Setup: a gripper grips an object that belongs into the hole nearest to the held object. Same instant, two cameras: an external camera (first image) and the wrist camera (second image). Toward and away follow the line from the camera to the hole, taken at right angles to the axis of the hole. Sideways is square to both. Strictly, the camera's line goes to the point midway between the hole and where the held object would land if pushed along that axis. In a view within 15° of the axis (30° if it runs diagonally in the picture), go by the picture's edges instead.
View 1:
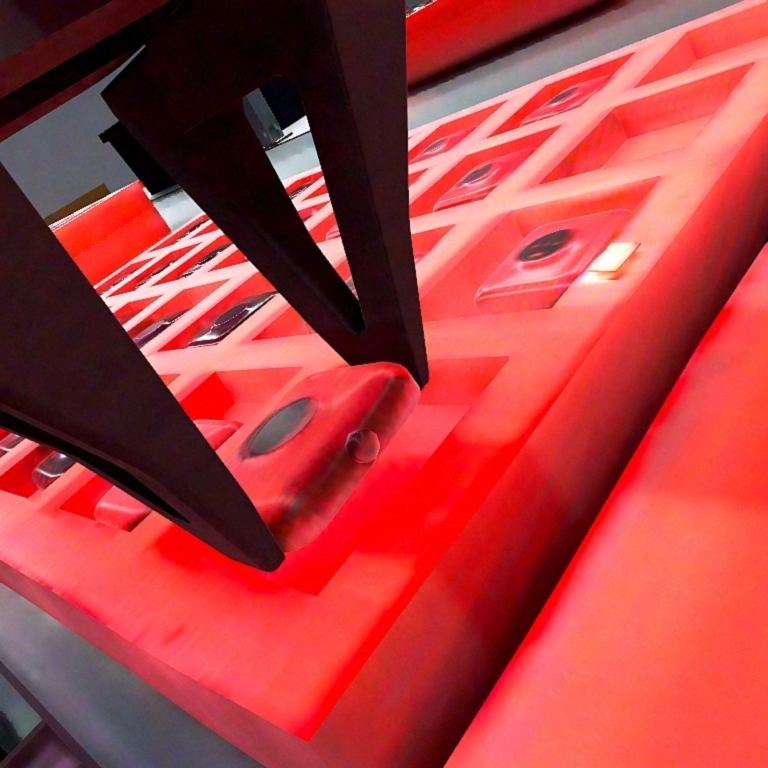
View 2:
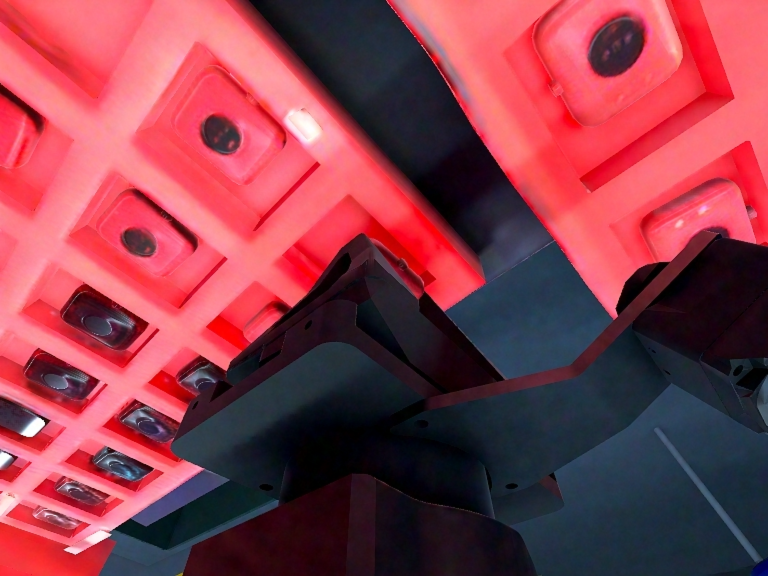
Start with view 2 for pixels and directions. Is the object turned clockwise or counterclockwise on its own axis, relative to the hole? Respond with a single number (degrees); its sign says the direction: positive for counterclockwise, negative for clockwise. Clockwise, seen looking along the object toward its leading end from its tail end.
1
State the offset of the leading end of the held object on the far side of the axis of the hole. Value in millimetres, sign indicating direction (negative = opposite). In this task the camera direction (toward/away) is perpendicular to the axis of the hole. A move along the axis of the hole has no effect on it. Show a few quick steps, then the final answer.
View 2: leading end at [375, 277], hole at [360, 267]
View 1: leading end at [317, 465], hole at [342, 452]
Let g be the gap along the axis, d the offset away from view 2's camera, and s the offset to the right in view 2
s ≈ 8.1 mm
In view 2 it looks 3.9 mm out along the axis: 0.54 g + 0.84 d - 0.03 s = 3.9
In view 1 it looks 0.5 mm out along the axis: 0.89 g + 0.16 d - 0.43 s = 0.5
Solving: g = 4.1 mm, d = 2.3 mm
Final answer: 2.3
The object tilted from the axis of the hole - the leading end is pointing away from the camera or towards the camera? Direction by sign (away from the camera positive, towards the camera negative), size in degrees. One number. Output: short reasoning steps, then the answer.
If it were straight, the object would be seen about 34° from end-on
It's seen about 40° from end-on
Its tail end leans 40 - 34 = 6° away from the camera, so its leading end points towards the camera
Final answer: -6
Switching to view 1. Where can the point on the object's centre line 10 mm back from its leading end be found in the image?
[286, 427]
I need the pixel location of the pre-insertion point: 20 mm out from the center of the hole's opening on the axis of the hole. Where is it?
[290, 373]
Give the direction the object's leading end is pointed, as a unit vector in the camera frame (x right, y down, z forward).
[0.54, 0.74, 0.39]
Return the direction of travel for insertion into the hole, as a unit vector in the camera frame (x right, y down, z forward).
[0.46, 0.79, 0.41]
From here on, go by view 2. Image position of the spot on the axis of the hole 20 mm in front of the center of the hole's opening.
[356, 290]
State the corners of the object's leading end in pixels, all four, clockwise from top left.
[320, 271], [369, 231], [429, 283], [380, 316]
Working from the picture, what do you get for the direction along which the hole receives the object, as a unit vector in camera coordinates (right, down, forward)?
[0.03, -0.58, 0.81]
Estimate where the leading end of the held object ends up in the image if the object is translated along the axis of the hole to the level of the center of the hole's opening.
[375, 273]
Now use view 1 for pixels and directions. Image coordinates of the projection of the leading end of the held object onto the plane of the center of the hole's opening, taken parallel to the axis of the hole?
[328, 481]
